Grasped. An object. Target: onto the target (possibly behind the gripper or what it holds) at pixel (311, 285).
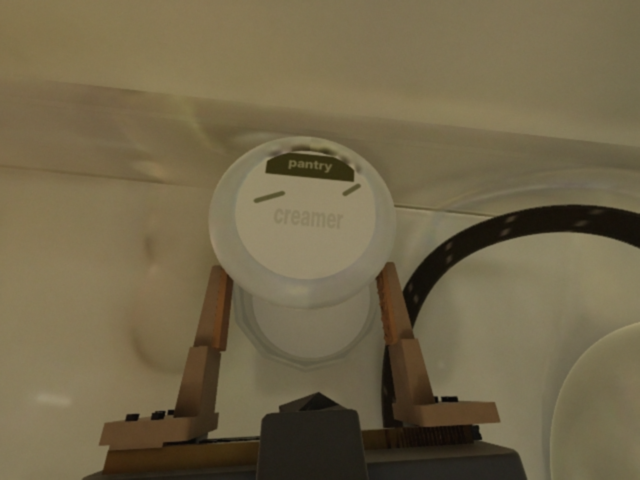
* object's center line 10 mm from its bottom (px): (305, 217)

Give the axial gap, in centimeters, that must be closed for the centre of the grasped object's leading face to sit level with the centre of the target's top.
Unclear when looking along the axis: roughly 0.2 to 1.8 cm. A side view would settle it.
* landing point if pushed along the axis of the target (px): (305, 228)

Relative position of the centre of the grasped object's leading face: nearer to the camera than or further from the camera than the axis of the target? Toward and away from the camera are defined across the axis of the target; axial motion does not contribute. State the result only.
further

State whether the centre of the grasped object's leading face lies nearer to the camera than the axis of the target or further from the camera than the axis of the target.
further
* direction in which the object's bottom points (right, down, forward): [-0.06, 0.30, 0.95]
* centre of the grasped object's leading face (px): (305, 224)
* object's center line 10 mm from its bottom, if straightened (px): (305, 217)
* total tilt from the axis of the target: 1°
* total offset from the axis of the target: 3.1 cm
